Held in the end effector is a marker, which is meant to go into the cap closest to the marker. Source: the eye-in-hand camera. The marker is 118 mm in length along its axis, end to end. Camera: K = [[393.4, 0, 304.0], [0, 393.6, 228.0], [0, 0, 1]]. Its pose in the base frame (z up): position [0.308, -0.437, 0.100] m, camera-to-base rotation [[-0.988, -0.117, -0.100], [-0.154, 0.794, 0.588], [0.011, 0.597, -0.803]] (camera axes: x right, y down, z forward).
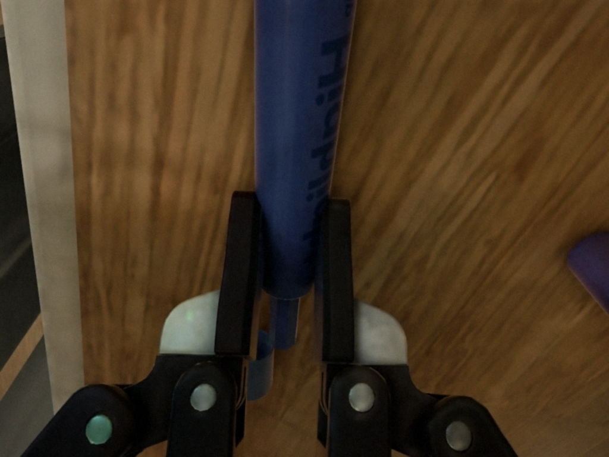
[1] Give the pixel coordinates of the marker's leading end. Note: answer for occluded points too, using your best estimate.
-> [282, 338]

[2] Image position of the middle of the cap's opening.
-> [254, 344]

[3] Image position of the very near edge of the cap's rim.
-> [251, 360]

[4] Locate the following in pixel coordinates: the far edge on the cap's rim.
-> [256, 329]

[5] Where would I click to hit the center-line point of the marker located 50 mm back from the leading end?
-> [291, 210]

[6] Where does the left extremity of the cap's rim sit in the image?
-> [235, 341]

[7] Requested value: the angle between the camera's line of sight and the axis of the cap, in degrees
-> 36°

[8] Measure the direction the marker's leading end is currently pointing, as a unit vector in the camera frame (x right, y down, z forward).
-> [-0.08, 0.80, 0.60]

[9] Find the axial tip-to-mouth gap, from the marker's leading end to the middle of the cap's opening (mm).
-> 17.3 mm

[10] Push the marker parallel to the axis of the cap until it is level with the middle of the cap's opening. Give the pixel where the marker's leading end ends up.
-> [276, 369]

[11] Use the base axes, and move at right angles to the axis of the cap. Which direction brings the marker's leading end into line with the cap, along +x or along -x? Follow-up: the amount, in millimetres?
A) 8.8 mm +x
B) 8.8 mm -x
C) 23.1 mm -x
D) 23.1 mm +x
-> A

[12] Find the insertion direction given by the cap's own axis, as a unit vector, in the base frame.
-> [0.00, 1.00, -0.01]

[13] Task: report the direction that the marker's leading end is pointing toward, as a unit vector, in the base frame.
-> [-0.08, 1.00, 0.00]

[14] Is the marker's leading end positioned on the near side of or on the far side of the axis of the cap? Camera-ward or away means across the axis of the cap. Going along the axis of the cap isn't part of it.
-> near side

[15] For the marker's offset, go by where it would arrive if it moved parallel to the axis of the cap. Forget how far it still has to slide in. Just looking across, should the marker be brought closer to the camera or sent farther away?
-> farther away

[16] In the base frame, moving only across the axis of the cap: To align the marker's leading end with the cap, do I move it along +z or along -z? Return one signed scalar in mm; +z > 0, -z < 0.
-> -9.5

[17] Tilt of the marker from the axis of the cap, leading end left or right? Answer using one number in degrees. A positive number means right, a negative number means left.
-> 5

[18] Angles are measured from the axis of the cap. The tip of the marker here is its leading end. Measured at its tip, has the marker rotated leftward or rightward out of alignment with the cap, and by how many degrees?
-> Rightward, 5°
